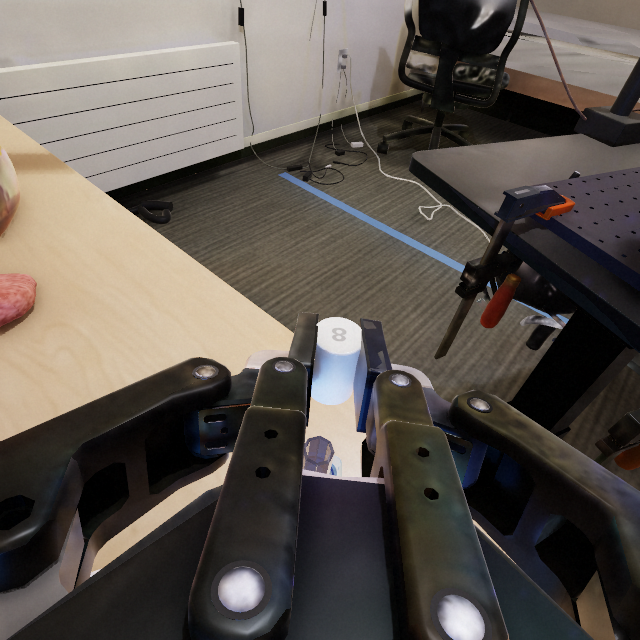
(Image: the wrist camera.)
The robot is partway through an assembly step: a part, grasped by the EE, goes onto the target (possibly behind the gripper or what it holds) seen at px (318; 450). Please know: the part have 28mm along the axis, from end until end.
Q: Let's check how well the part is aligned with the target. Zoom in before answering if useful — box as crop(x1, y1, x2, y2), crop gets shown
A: crop(250, 300, 440, 490)
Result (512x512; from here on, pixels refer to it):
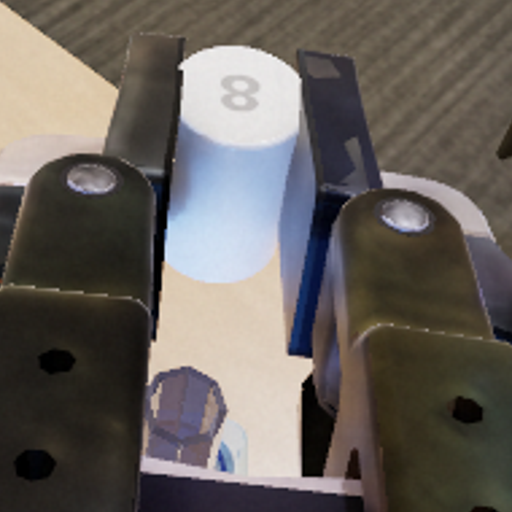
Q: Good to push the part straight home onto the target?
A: Not yet. Shift the part 0.9 cm toward the viewer. Then slide it straight on.
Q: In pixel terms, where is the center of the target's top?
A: [184, 405]
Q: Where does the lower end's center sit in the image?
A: [214, 229]
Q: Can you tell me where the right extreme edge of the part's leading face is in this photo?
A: [278, 241]
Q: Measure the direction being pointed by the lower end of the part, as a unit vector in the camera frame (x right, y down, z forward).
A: [-0.10, 0.71, 0.70]
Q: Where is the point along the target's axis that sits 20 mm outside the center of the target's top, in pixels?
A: [196, 338]
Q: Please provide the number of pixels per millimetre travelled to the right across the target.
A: 6.5
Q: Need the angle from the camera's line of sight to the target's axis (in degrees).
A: 27 degrees
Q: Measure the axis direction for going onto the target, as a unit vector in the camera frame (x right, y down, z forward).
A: [-0.09, 0.70, 0.70]
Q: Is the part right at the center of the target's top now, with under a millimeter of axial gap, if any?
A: no
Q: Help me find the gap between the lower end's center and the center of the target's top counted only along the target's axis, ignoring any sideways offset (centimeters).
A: 3.3 cm
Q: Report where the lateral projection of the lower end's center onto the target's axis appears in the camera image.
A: [206, 285]
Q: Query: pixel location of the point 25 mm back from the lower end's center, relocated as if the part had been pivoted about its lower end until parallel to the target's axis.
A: [236, 108]
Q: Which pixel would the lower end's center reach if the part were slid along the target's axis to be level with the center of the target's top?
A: [192, 351]
